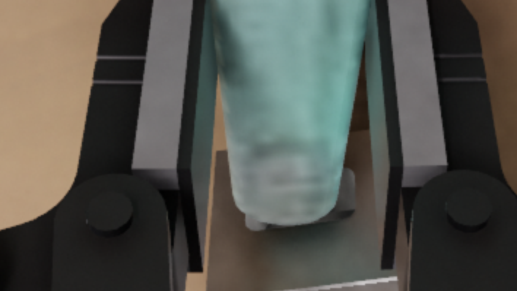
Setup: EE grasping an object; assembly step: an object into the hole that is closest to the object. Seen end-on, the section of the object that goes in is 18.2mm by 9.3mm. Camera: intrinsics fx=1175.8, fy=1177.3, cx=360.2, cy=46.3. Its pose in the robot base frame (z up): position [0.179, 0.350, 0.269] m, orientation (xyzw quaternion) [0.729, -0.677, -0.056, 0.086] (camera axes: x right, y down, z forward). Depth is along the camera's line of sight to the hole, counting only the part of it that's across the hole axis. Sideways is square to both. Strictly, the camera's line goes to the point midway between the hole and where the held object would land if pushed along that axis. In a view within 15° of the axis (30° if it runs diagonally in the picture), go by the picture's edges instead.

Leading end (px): (286, 205)
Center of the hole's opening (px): (300, 198)
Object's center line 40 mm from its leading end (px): (289, 67)
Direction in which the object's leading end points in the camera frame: [-0.06, 0.62, 0.78]
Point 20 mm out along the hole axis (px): (273, 130)
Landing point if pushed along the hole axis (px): (290, 216)

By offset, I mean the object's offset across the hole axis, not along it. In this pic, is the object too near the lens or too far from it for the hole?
Too near

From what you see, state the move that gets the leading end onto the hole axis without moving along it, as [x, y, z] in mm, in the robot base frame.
[2.5, -1.5, -2.7]

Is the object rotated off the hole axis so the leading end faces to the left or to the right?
Left

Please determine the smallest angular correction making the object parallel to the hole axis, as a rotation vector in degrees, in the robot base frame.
[-9, 3, 11]

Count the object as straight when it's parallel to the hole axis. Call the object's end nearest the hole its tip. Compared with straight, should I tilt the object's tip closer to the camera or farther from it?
Closer to the camera.

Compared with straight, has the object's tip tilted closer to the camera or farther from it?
Farther from the camera.

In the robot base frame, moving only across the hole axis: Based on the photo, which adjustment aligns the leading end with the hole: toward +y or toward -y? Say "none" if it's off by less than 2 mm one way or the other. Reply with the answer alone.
none
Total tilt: 15 degrees
